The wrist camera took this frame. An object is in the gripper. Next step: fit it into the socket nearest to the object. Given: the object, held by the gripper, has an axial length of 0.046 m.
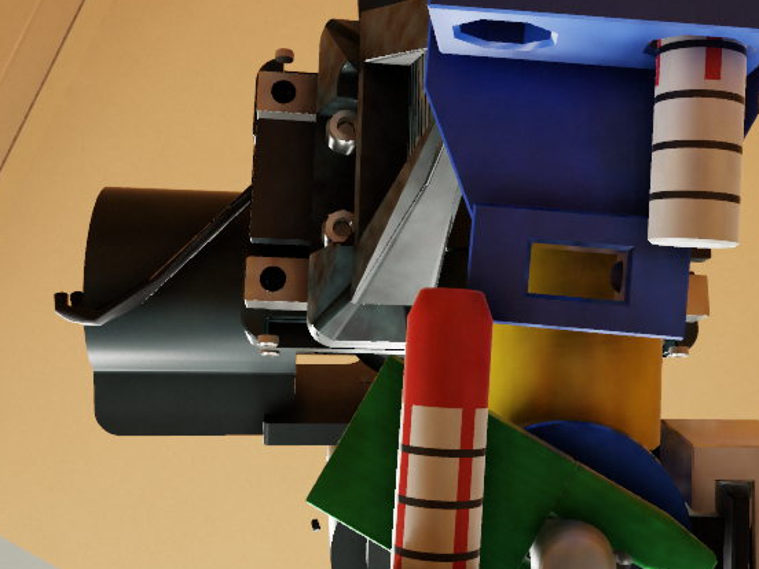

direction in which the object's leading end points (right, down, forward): [0.06, -0.99, 0.12]
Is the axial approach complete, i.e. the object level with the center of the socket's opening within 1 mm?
no
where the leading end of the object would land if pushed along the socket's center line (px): (470, 40)
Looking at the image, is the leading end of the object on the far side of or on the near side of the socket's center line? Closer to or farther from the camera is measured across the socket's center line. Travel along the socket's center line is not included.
far side
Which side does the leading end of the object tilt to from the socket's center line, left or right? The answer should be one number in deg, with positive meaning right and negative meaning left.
-1
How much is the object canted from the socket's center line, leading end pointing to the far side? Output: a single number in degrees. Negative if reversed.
4
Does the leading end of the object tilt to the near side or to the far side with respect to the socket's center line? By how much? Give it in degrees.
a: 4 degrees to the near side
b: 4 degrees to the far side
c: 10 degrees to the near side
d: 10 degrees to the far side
b
